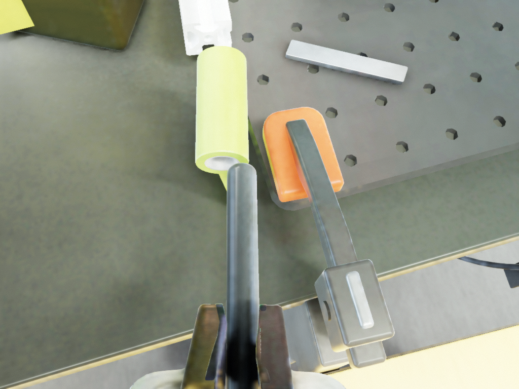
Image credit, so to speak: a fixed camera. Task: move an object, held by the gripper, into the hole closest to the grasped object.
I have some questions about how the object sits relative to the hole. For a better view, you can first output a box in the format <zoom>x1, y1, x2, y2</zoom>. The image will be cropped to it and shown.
<zoom>150, 120, 320, 290</zoom>
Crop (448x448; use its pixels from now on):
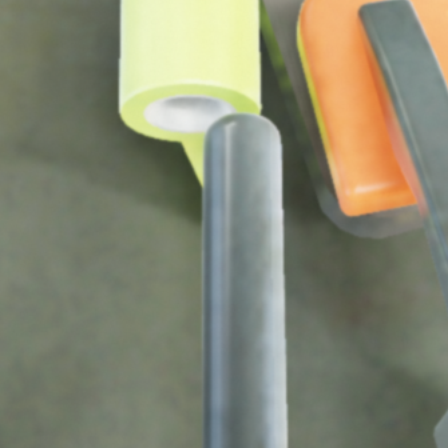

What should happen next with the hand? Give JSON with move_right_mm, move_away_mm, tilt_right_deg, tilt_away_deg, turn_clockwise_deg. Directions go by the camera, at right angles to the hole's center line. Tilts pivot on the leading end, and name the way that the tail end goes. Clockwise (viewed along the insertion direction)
{"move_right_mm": -6.7, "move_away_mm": 3.6, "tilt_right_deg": 1, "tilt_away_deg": 2, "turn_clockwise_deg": 0}
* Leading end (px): (241,121)
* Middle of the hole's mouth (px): (190,114)
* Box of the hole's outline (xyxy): [149, 96, 231, 130]
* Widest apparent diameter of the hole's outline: 82 px
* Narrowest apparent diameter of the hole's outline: 34 px
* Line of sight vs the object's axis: 64°
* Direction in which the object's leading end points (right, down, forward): [-0.02, -0.92, 0.39]
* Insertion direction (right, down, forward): [-0.03, -0.93, 0.36]
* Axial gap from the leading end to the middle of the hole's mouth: 2.8 mm
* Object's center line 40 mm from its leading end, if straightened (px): (247,429)
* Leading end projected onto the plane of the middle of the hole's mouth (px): (241,102)
